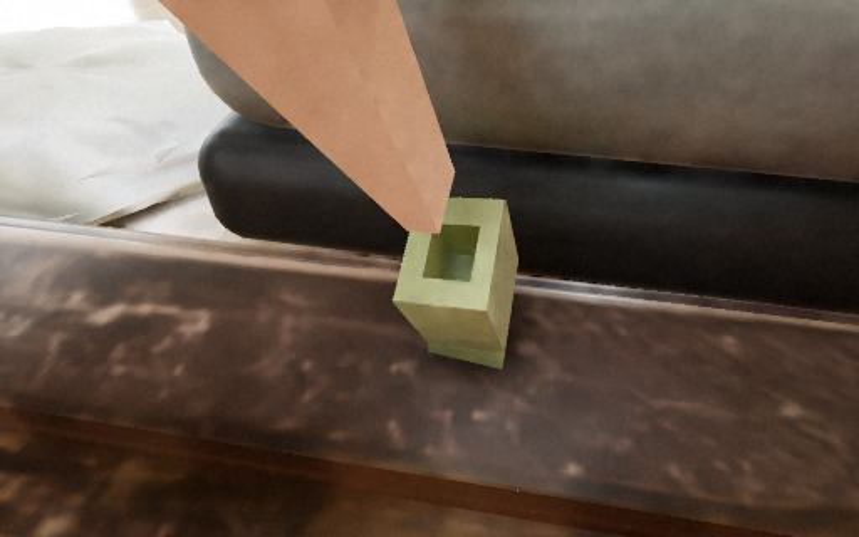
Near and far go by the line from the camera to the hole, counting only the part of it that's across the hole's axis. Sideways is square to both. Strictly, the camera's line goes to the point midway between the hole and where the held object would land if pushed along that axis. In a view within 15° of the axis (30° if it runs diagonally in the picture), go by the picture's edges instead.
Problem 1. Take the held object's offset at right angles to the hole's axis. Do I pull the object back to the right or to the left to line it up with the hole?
left
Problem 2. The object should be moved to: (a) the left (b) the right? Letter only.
a
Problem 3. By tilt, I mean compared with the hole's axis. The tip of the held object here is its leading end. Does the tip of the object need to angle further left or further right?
Further left
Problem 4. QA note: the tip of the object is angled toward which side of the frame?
Right
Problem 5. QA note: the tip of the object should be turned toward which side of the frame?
Left
